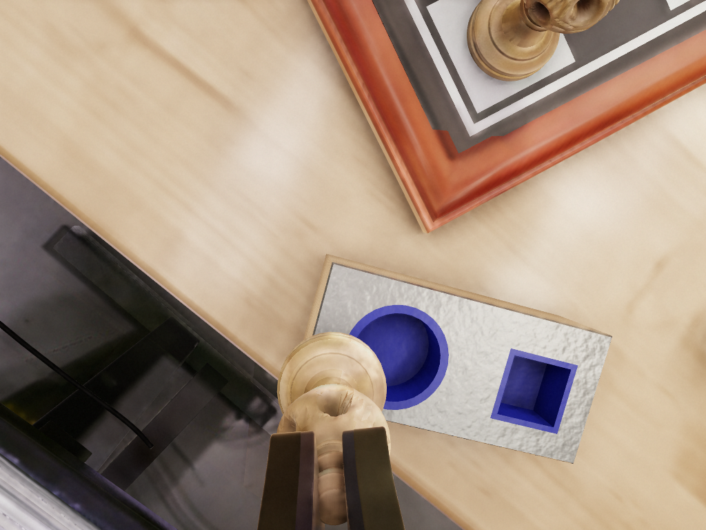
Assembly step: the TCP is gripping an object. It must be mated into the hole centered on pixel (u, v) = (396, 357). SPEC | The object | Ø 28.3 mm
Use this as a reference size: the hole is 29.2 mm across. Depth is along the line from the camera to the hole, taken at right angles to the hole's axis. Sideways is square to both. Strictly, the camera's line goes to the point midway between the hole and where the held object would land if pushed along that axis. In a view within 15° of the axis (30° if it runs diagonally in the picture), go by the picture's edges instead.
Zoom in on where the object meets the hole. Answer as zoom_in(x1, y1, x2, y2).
zoom_in(110, 130, 510, 530)
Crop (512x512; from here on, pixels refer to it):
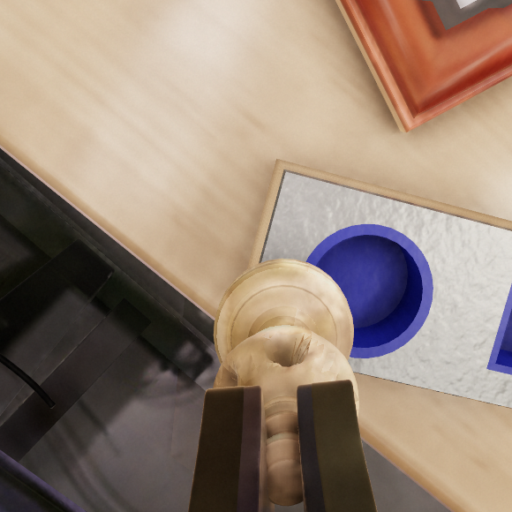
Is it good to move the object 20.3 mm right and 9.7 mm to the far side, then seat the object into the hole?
No. Tilt the object's rear end 5 deg to the far side, pivoting on its leading end. Then make that move, and push it straight in.
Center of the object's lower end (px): (283, 324)
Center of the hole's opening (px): (366, 291)
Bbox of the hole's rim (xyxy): [309, 235, 422, 347]
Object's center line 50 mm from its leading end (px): (282, 417)
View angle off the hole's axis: 18 deg
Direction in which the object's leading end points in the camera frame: [-0.04, -0.03, 1.00]
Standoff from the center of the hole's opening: 27.1 mm
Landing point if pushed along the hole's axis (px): (277, 290)
